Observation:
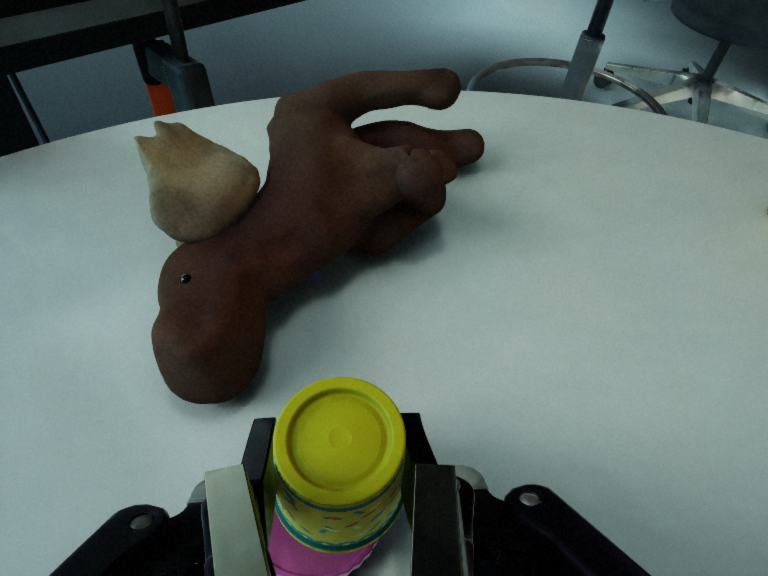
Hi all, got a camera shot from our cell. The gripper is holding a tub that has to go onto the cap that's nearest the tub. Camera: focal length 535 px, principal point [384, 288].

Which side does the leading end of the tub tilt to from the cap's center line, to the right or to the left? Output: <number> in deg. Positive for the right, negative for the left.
1
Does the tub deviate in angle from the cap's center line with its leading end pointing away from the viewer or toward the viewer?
Away
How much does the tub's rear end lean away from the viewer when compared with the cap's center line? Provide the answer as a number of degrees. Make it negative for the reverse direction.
-7
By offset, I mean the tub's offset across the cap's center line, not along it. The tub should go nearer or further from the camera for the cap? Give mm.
Nearer, 1.8 mm.
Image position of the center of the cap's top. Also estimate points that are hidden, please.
[315, 504]
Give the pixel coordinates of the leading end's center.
[339, 480]
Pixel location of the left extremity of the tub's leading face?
[271, 484]
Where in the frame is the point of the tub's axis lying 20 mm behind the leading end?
[340, 464]
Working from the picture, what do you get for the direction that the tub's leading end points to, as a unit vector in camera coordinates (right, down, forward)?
[-0.07, 0.56, 0.82]
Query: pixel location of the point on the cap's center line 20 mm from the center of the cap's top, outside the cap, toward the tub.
[314, 483]
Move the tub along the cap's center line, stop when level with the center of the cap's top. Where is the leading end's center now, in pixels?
[339, 498]
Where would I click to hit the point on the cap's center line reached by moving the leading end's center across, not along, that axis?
[314, 487]
